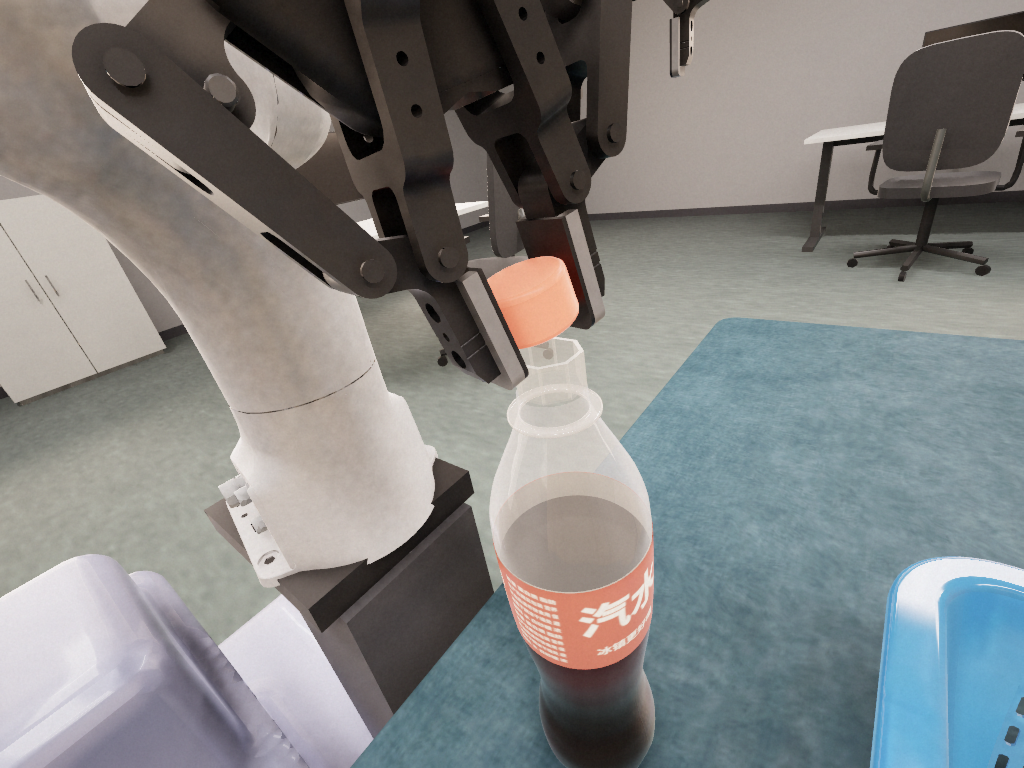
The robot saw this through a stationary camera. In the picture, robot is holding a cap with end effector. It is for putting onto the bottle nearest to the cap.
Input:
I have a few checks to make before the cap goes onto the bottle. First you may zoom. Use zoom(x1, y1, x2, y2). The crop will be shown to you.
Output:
zoom(480, 240, 640, 400)
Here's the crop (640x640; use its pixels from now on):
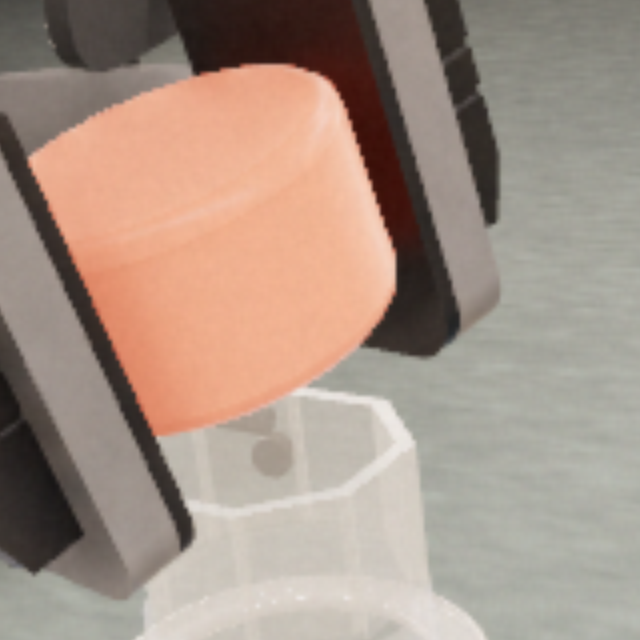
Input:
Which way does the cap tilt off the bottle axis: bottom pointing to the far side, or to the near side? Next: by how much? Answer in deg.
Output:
Far side, 5 deg
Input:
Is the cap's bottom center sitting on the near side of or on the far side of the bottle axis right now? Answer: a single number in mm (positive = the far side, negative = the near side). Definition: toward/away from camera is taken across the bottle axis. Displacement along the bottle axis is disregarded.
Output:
+2.9
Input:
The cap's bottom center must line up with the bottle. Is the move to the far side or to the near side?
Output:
Near side
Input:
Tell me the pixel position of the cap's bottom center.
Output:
(224, 339)
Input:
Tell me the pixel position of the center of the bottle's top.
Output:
(265, 447)
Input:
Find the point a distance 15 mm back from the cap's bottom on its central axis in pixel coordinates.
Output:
(155, 171)
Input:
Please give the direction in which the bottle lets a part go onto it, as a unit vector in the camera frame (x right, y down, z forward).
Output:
[0.16, 0.87, 0.46]
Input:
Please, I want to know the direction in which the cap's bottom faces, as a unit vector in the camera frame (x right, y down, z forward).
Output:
[0.37, 0.77, 0.51]
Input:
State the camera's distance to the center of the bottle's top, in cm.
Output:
14.6 cm
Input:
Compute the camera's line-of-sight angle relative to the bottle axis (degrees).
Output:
66 deg
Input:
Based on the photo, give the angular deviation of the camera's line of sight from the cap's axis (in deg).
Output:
65 deg
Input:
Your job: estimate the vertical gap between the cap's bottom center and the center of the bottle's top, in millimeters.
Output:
8.5 mm
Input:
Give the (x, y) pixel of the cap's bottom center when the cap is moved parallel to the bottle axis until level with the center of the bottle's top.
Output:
(237, 436)
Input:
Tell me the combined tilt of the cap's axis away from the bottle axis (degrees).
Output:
14 deg
